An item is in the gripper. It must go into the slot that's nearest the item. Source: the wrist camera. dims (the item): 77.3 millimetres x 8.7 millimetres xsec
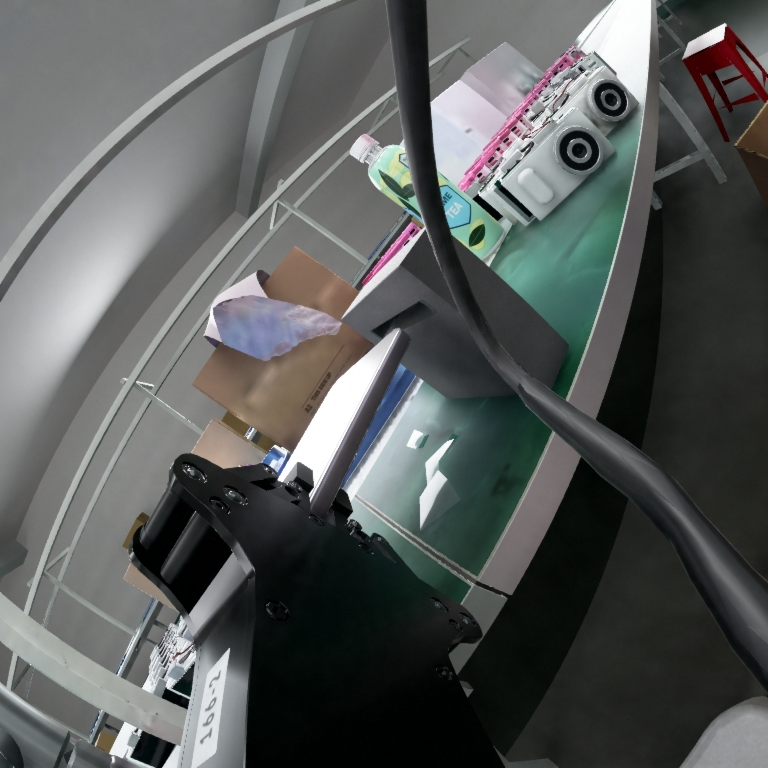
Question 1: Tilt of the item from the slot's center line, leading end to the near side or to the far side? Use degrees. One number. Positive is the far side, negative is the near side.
25
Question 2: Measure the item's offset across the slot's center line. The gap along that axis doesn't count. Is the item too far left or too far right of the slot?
left
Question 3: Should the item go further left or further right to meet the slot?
right
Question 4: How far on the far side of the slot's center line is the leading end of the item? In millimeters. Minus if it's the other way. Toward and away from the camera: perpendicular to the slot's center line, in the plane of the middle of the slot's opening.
-2.9
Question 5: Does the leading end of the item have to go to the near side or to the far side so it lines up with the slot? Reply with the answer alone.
far side
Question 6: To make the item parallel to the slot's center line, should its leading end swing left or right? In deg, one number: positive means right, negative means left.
3
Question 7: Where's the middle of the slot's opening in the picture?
[398, 323]
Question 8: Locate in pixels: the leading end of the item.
[370, 360]
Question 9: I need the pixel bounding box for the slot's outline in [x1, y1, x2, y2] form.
[371, 301, 435, 339]
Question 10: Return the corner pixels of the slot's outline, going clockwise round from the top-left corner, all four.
[371, 330], [420, 301], [435, 313], [382, 339]
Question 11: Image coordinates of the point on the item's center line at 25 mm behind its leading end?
[352, 392]
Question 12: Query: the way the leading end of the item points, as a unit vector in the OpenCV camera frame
[0.35, -0.71, 0.61]
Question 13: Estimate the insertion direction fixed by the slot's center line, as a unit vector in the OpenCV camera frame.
[0.51, -0.83, 0.24]
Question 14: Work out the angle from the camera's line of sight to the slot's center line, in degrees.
67
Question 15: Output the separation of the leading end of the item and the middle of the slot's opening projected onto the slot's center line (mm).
29.3
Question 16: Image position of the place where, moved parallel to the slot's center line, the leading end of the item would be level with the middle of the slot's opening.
[396, 319]
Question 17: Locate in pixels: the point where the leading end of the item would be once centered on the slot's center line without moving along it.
[372, 363]
